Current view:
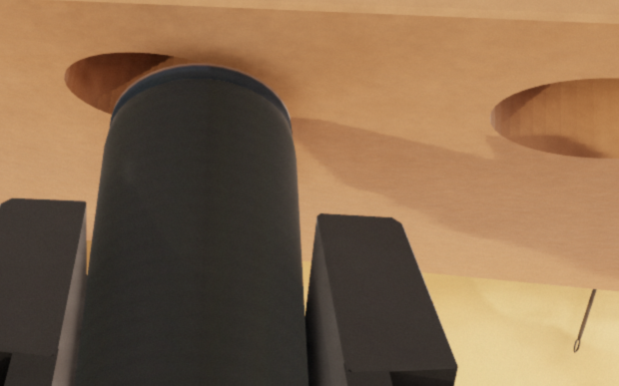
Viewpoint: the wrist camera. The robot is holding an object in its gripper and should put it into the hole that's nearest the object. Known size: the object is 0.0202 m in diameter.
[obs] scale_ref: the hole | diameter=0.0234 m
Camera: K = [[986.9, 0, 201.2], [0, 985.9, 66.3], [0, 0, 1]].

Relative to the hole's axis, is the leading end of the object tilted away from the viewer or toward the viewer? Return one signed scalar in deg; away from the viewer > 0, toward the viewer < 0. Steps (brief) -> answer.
If it were straight, the object would be seen about 71° from end-on
It's seen about 48° from end-on
Its back end leans 71 - 48 = 23° toward the viewer, so its leading end points away from the viewer
Answer: 23
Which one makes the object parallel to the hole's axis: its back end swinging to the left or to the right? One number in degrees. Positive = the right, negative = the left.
-4
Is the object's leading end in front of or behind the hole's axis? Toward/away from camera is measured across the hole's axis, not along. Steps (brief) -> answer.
Leading end at (200, 127), hole at (164, 94)
Gap along the axis ≈ 5.1 mm
Pushed straight in, it lands at (207, 84)
Its miss has a component of 16.8 px toward the viewer
Scale that way ≈ 3.18 px/mm
Offset = 16.8 / 3.18 = 5.3 mm
Answer: in front
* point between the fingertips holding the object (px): (197, 280)
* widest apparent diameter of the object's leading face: 181 px
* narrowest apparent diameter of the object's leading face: 122 px
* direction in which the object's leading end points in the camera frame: [0.03, -0.70, 0.72]
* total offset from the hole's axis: 7.0 mm
